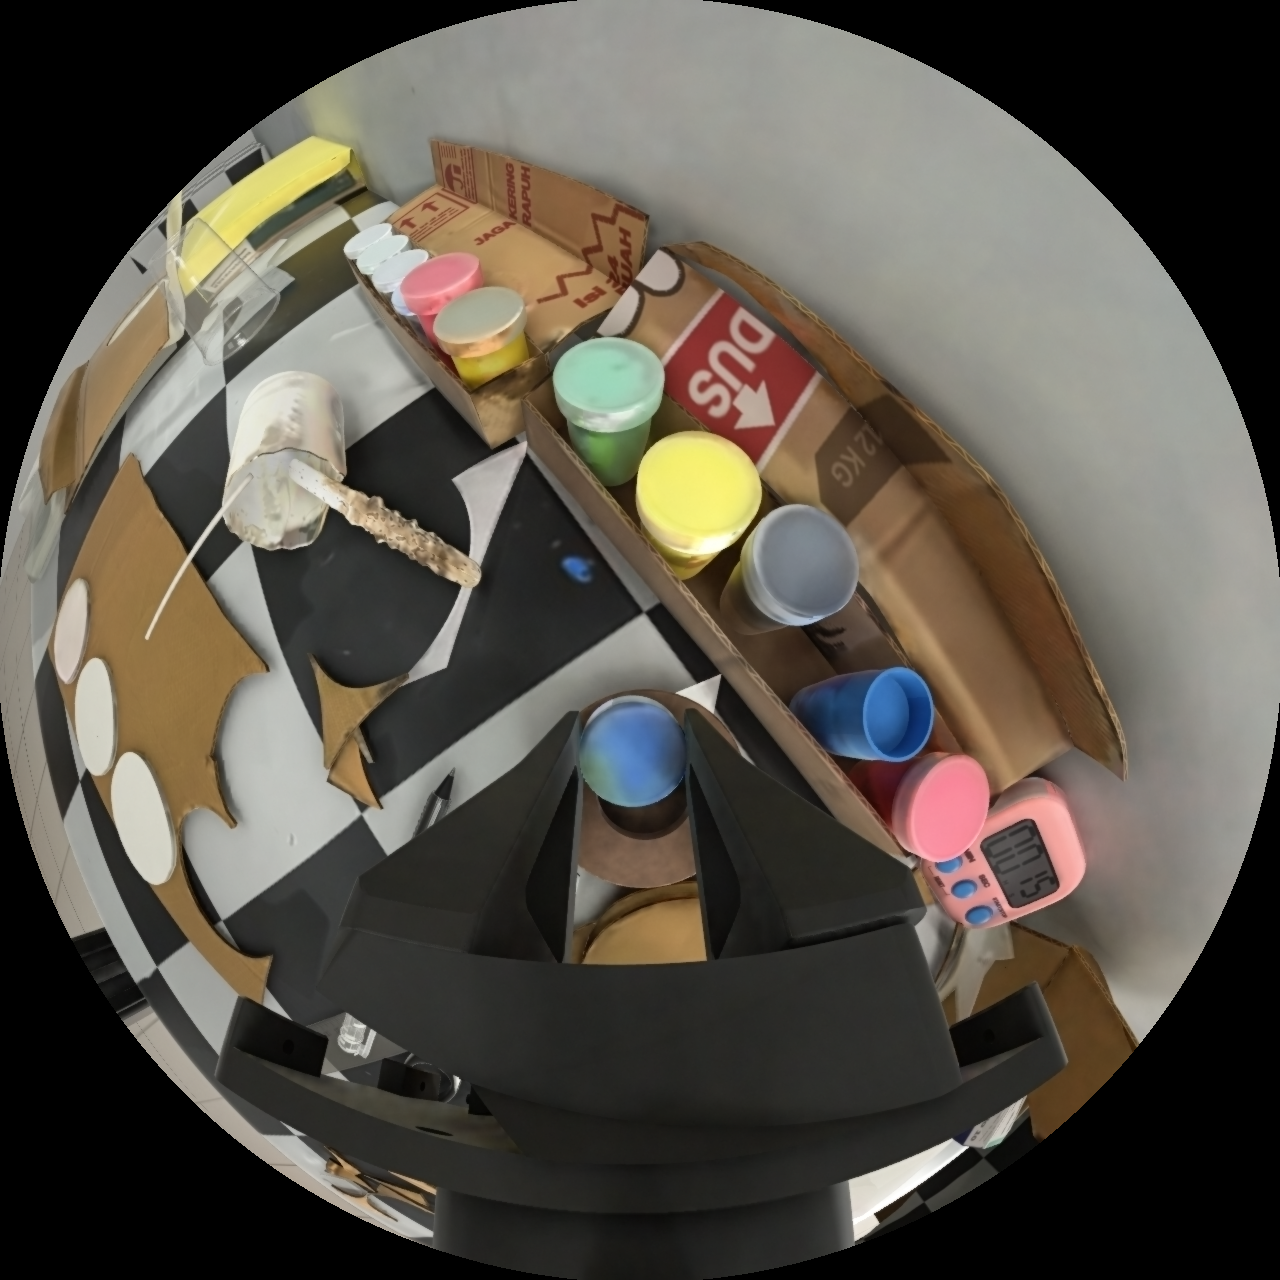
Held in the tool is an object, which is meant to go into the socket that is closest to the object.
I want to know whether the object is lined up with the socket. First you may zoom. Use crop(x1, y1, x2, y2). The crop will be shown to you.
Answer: crop(440, 530, 770, 860)
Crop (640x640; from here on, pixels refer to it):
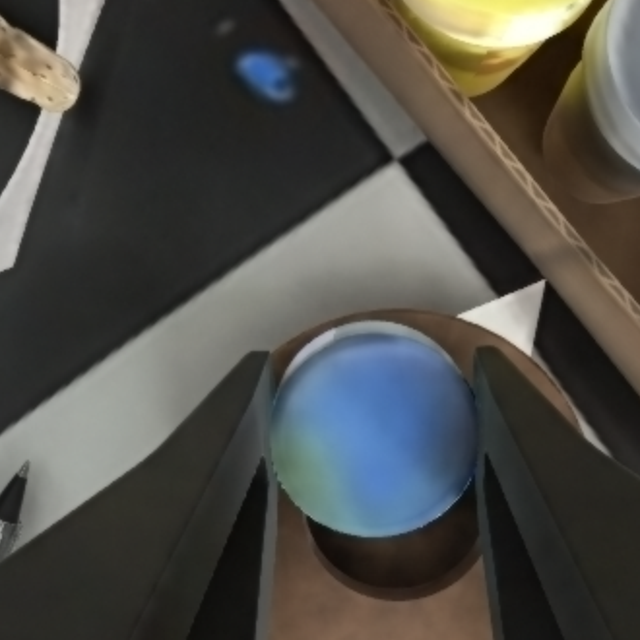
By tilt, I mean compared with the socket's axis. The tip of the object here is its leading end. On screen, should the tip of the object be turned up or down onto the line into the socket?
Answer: down
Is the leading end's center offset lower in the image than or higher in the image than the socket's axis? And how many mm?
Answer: 15 mm higher
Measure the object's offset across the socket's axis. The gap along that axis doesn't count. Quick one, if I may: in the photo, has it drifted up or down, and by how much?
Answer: Up, 15 mm
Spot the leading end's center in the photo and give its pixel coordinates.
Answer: x=372, y=417
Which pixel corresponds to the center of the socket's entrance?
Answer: x=399, y=510
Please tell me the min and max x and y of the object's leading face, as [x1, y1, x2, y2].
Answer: [273, 320, 470, 509]
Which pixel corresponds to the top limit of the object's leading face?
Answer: x=373, y=320
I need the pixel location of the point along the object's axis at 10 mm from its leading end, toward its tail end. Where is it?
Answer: x=375, y=435
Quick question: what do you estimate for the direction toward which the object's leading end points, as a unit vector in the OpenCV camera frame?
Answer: [-0.05, -0.01, 1.00]
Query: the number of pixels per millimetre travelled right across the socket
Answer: 6.6
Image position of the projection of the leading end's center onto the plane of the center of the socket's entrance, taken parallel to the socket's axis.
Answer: x=371, y=415
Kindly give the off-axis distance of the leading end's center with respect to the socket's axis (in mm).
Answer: 15
